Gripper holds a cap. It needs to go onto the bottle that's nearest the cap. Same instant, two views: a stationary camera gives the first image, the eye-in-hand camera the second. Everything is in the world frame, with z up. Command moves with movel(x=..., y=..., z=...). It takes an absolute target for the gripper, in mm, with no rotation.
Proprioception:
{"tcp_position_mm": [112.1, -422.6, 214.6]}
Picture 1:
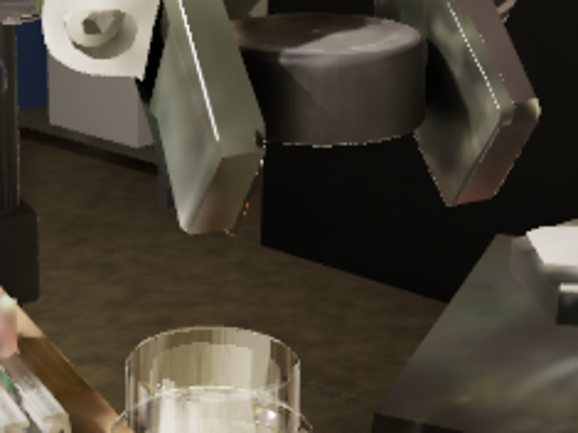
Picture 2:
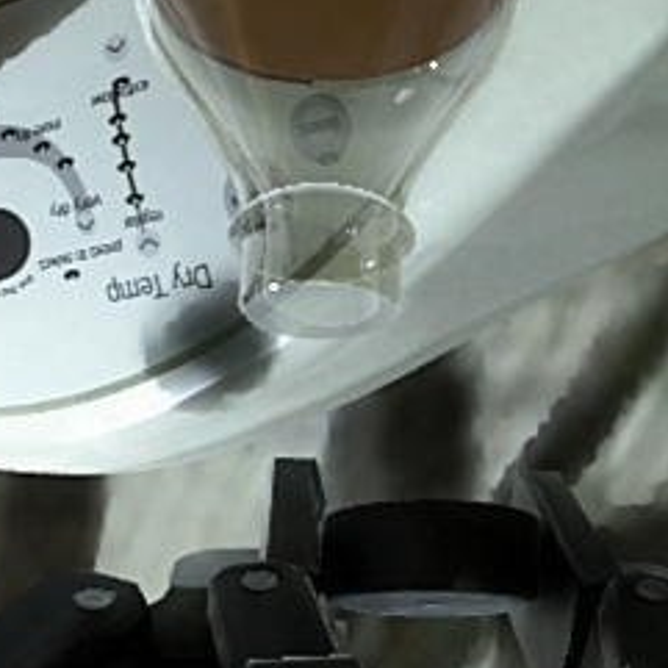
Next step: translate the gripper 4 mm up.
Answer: movel(x=112.1, y=-422.6, z=218.6)

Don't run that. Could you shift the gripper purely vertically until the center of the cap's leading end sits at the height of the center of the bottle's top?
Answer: movel(x=112.1, y=-422.6, z=181.9)
